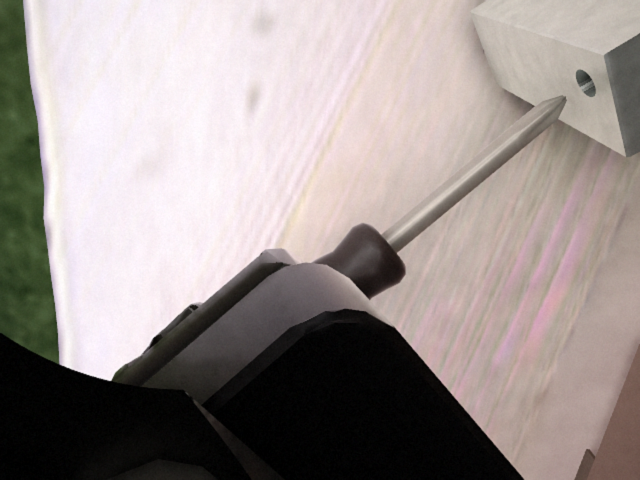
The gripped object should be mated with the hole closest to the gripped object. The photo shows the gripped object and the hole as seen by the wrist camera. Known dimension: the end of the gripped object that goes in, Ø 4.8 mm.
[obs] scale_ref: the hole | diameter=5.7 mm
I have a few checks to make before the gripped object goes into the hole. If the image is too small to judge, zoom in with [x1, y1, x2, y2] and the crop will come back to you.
[380, 30, 640, 290]
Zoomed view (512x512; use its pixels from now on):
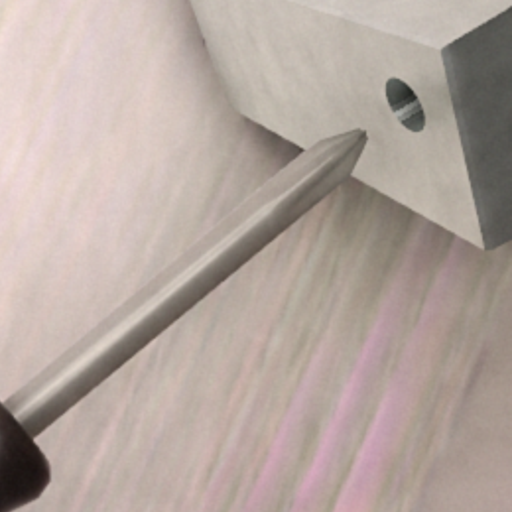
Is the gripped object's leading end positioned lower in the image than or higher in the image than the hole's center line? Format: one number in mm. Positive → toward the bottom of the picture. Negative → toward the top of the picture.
0.3
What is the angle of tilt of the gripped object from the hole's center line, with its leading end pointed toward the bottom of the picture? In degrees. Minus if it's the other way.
-10
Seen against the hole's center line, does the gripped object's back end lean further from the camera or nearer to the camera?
Nearer
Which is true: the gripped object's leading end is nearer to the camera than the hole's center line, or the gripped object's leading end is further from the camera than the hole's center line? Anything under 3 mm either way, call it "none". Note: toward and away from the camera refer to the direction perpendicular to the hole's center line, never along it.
Further
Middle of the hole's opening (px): (404, 105)
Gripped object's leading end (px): (364, 132)
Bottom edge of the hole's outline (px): (420, 131)
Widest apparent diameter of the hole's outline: 61 px
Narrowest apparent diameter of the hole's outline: 28 px
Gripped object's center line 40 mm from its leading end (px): (53, 392)
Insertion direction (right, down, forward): [0.85, -0.50, -0.15]
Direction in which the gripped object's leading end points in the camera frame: [0.77, -0.64, -0.02]
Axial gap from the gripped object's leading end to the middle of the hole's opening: 2.1 mm
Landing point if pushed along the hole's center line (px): (384, 120)
